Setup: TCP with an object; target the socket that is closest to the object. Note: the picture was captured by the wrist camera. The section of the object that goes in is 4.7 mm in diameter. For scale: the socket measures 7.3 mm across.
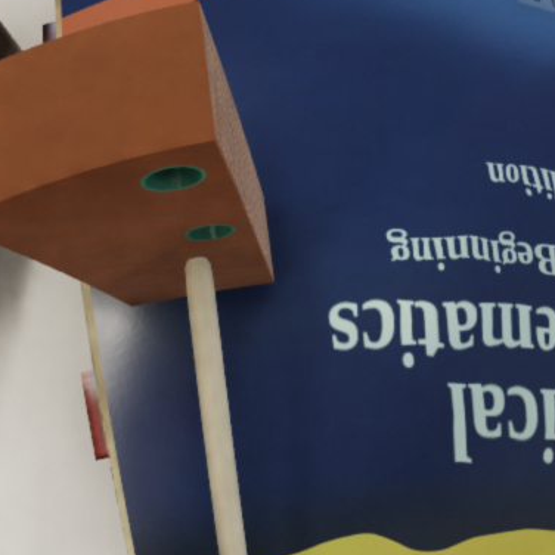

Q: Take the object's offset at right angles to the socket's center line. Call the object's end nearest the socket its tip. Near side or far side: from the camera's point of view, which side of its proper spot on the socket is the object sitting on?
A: Far side
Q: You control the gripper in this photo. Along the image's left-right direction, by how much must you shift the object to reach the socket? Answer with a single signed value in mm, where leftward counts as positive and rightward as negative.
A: -3 mm
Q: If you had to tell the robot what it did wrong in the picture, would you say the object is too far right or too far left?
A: I'd say it's too far left.
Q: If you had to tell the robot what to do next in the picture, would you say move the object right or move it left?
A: I'd say move it right.
